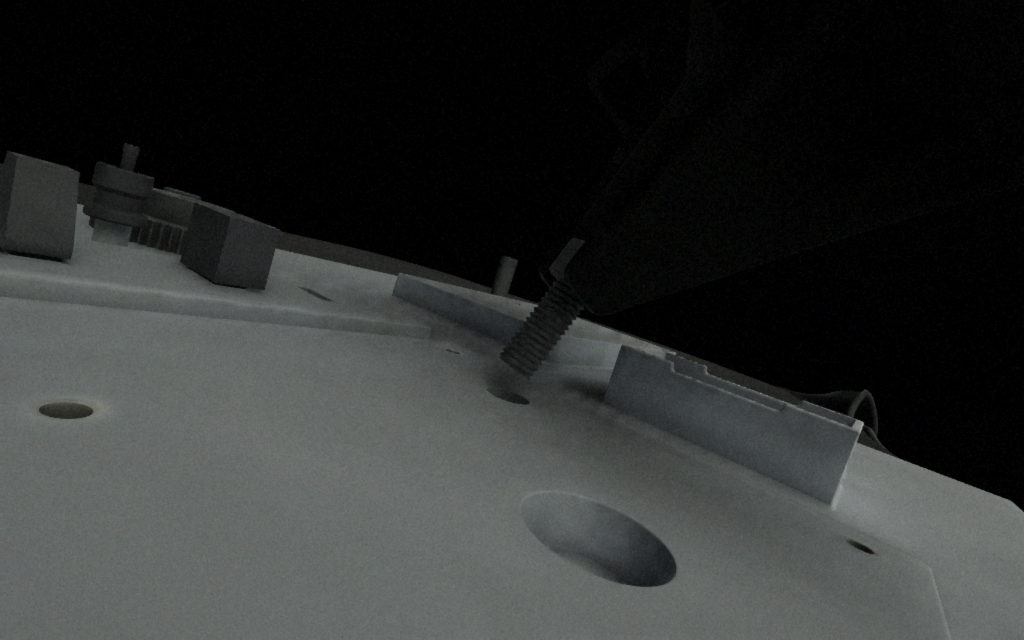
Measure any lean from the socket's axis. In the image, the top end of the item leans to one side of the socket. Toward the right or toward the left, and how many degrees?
Toward the right, 19°
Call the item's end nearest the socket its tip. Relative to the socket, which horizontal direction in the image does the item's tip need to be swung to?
Right
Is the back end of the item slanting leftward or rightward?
It slants rightward.
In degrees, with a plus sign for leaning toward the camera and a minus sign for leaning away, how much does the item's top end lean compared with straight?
-7°
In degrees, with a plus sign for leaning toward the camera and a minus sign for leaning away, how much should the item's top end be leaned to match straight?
+7°
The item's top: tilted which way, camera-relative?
Away from the camera.
